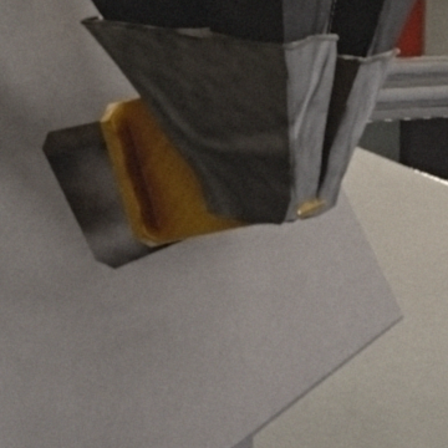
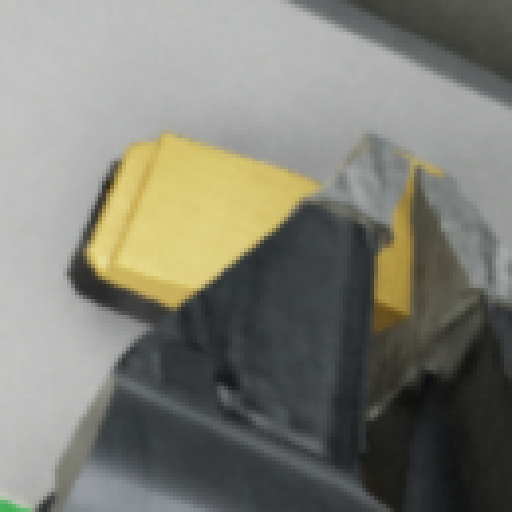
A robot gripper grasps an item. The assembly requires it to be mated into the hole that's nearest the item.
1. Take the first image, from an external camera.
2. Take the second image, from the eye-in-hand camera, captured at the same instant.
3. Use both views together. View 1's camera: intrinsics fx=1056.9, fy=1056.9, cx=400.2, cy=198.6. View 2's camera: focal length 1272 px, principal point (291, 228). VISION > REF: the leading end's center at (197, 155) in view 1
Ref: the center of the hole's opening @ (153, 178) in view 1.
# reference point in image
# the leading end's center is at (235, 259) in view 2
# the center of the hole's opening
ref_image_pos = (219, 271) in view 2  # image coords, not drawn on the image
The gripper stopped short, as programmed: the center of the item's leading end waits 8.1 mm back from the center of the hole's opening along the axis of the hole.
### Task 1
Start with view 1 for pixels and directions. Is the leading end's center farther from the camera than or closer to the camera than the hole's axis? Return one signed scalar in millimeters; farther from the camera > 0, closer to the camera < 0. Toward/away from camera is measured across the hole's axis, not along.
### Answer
0.1

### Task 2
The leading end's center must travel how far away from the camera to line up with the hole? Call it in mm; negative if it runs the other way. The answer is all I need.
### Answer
-0.1

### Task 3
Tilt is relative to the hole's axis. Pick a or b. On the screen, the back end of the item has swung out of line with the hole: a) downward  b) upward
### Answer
a

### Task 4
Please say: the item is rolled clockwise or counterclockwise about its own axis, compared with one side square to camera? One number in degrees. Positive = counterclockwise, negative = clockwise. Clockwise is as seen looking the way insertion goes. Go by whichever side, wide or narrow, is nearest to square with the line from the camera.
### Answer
2
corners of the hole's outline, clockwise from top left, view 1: (34, 134), (194, 100), (248, 213), (102, 274)
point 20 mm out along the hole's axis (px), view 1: (265, 117)
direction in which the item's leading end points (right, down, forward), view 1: [-0.87, 0.17, 0.47]
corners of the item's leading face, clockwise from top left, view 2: (130, 137), (376, 250), (340, 382), (78, 269)
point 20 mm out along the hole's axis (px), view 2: (263, 243)
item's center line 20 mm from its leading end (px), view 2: (304, 194)
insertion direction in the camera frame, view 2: [-0.29, 0.18, 0.94]
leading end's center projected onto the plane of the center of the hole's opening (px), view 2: (218, 270)
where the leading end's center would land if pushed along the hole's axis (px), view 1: (153, 179)
